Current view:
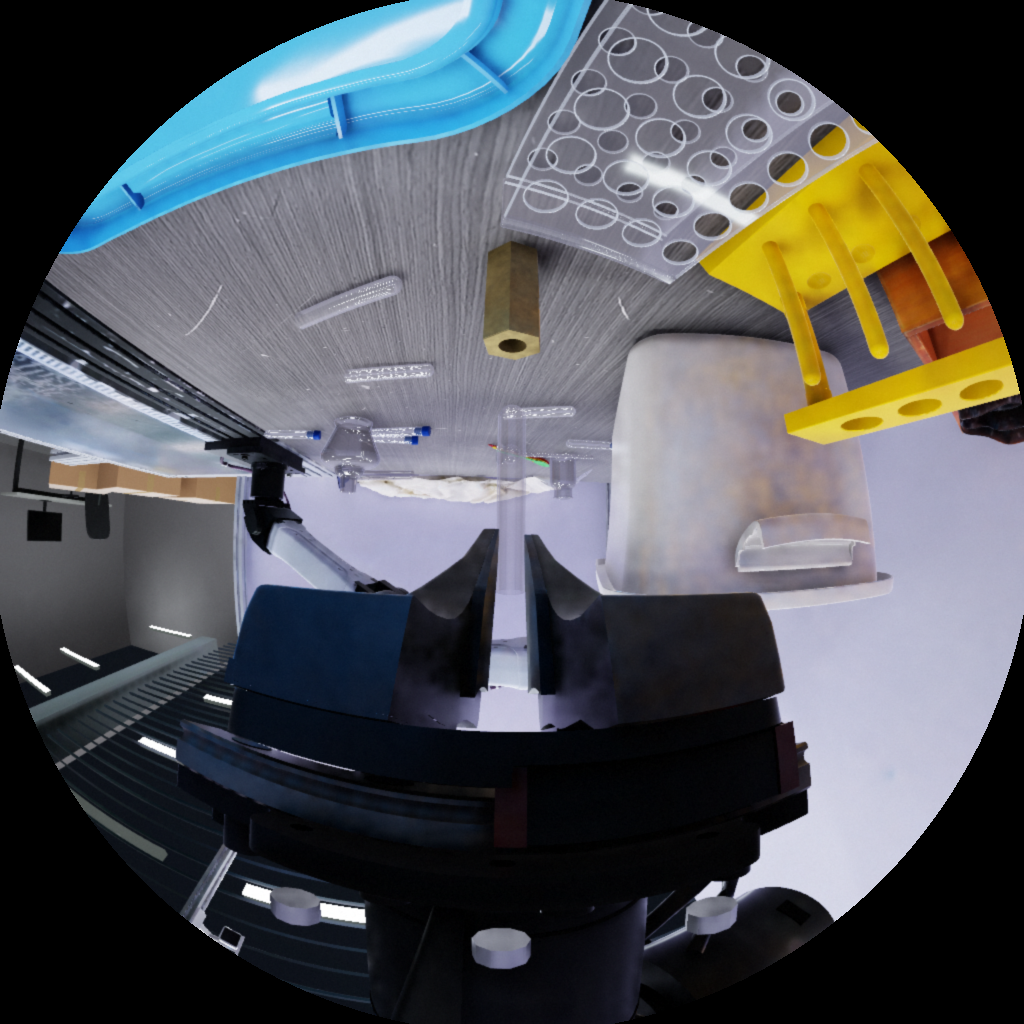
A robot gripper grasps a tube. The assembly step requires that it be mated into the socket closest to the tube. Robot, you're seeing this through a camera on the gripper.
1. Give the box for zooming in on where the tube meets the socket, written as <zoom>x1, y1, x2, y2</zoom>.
<zoom>390, 260, 650, 520</zoom>
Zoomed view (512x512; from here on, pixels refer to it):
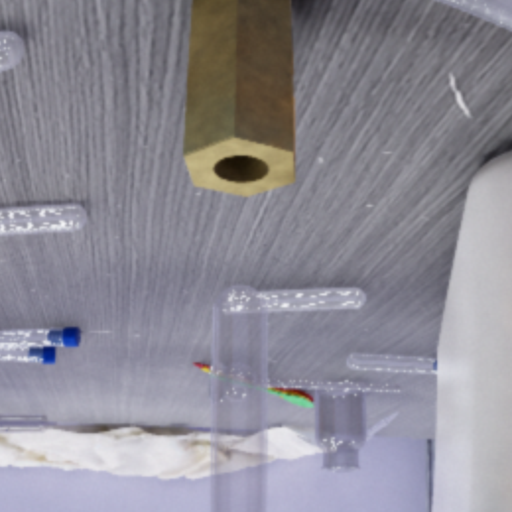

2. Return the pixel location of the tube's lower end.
(240, 286)

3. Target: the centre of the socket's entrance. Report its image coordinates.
(241, 169)

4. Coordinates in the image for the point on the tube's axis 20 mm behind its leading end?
(239, 377)

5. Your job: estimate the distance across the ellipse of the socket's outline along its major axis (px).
56 px

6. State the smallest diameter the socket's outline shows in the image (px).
27 px

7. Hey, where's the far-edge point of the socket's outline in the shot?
(241, 182)

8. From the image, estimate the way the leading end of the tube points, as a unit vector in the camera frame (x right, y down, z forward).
[0.01, -1.00, 0.00]

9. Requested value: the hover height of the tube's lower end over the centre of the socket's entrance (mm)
29.0 mm

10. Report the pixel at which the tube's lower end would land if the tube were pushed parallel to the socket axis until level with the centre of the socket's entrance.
(242, 170)

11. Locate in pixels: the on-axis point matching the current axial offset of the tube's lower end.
(239, 285)

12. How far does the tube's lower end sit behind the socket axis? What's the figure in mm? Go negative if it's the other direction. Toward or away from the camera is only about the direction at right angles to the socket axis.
0.5

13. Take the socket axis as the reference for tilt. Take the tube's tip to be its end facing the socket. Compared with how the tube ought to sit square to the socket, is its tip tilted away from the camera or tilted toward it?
Toward it

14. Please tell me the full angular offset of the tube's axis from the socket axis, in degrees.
3.6 deg
